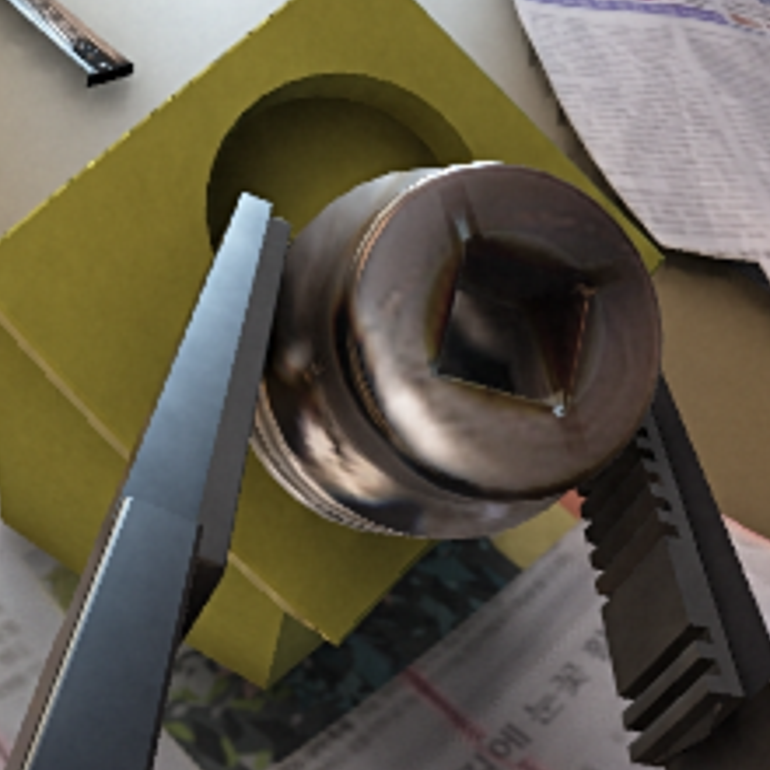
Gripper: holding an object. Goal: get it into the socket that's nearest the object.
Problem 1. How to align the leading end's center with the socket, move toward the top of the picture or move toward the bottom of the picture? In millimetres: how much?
23 mm up
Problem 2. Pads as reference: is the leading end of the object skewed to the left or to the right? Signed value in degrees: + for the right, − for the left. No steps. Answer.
0
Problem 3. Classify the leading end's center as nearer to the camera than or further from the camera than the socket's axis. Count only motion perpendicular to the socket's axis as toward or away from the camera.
nearer
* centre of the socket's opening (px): (353, 212)
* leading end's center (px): (394, 371)
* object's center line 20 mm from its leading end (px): (450, 351)
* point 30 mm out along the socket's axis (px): (418, 161)
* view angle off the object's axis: 19 deg
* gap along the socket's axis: 19 mm
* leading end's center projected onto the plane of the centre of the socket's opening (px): (354, 380)
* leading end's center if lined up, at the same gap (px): (391, 182)
